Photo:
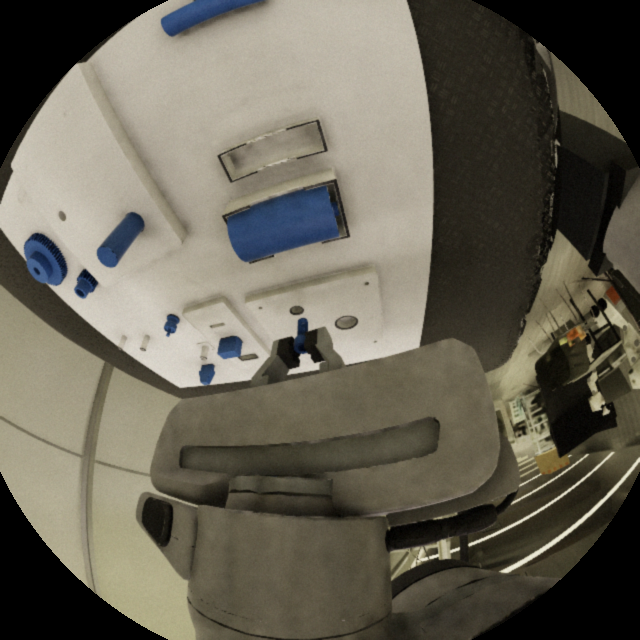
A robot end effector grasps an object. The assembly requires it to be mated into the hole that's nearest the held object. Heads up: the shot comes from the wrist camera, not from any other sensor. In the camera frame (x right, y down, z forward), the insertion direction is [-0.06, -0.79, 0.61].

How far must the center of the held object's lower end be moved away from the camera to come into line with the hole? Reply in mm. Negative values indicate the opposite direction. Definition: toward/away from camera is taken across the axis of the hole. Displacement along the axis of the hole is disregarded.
6.4
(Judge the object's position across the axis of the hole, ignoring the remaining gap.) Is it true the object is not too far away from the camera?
Yes
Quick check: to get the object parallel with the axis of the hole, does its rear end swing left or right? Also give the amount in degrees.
1° right
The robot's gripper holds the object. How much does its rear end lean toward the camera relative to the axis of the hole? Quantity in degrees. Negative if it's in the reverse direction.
10
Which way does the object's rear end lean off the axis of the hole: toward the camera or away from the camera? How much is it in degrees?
10° toward
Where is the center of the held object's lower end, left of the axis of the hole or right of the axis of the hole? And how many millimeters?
4.8 mm right
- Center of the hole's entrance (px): [296, 310]
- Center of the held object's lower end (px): [302, 321]
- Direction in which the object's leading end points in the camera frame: [-0.05, -0.68, 0.73]
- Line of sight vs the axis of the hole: 50°
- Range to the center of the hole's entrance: 20.8 cm
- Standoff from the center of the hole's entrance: 16.6 mm
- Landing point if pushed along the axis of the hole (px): [302, 305]
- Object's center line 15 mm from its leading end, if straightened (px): [303, 337]
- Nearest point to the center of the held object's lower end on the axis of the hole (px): [296, 326]
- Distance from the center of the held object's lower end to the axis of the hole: 8.0 mm
